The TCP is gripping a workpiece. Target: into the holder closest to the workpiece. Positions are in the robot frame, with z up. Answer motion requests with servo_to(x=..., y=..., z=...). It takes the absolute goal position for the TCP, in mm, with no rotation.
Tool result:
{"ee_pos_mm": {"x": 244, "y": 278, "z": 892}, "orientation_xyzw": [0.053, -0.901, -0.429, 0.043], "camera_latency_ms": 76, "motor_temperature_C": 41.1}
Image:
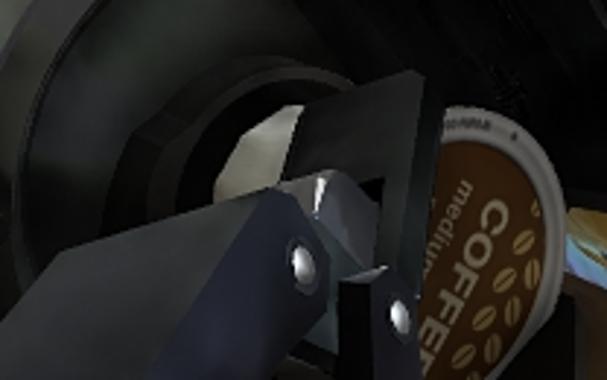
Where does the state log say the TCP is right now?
{"x": 244, "y": 278, "z": 892}
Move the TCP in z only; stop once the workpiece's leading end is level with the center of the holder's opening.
servo_to(x=244, y=278, z=888)
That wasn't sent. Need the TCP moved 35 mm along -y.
servo_to(x=244, y=243, z=892)
